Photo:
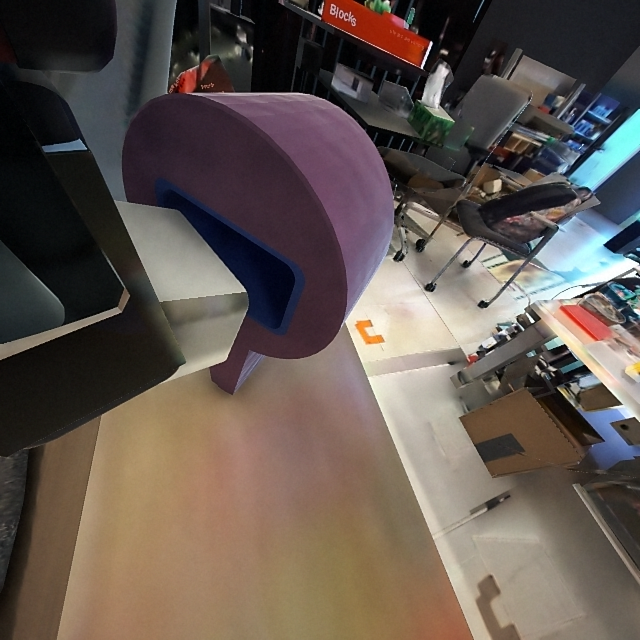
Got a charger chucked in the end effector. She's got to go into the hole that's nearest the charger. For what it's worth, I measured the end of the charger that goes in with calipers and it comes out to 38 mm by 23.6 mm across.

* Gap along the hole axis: 9.4 mm
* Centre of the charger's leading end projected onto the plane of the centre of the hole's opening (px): [225, 267]

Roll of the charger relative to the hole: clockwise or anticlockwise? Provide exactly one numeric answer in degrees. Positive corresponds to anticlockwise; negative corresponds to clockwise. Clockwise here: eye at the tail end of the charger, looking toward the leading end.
1
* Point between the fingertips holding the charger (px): [78, 309]
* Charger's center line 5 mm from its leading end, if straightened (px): [184, 294]
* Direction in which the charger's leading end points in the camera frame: [0.59, -0.18, 0.79]
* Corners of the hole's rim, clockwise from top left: [160, 182], [299, 270], [278, 333], [173, 264]
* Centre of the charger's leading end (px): [200, 284]

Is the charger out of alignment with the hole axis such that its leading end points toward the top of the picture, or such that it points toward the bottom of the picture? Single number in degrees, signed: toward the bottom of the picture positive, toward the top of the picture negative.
27

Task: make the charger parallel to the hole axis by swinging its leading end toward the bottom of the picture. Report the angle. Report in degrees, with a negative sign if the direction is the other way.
-27
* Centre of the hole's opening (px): [226, 267]
